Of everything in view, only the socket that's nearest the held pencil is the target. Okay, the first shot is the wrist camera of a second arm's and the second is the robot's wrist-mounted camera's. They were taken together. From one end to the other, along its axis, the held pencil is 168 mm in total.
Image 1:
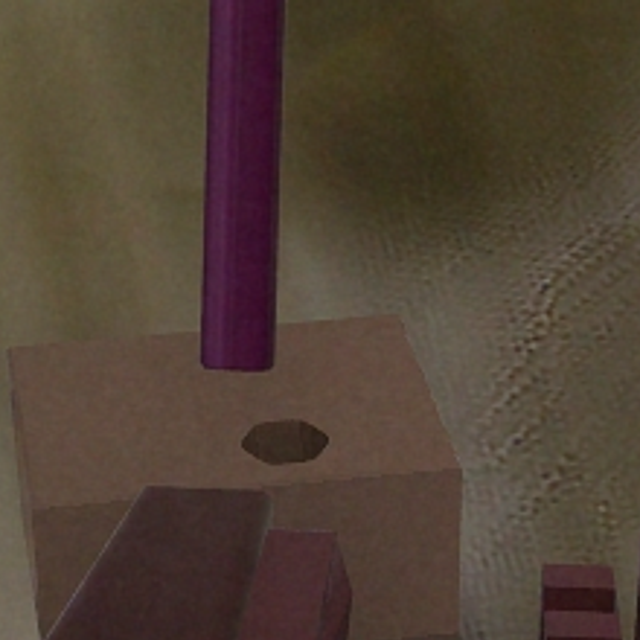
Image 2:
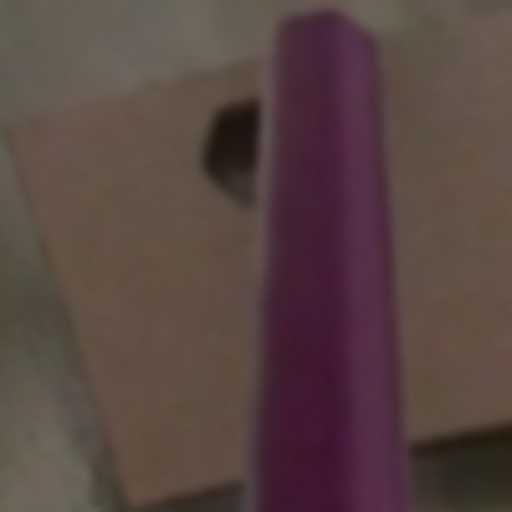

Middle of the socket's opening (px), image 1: (285, 441)
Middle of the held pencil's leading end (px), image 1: (237, 369)
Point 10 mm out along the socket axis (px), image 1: (283, 365)
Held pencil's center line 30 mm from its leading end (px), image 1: (245, 90)
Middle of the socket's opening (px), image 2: (263, 151)
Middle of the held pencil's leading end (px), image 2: (320, 52)
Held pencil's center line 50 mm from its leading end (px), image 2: (324, 340)
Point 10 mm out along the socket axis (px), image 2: (261, 146)
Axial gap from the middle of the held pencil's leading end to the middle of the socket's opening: 0.0137 m
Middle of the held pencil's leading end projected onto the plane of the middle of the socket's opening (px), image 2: (318, 66)
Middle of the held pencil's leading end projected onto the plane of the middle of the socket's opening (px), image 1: (241, 475)

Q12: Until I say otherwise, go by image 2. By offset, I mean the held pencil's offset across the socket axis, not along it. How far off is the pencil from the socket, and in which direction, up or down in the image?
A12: 7.6 mm up

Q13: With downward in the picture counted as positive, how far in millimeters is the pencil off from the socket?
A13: -7.6 mm

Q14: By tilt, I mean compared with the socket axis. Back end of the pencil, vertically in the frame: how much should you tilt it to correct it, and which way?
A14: 26°, up

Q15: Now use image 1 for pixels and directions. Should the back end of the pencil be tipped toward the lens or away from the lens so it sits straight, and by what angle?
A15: Toward the lens, 26°

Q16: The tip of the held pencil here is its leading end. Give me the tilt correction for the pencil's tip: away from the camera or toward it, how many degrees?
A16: Away from the camera, 26°

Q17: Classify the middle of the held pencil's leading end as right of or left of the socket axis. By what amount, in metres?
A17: Left, 0.0051 m

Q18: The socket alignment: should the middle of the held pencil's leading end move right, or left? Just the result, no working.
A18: Right
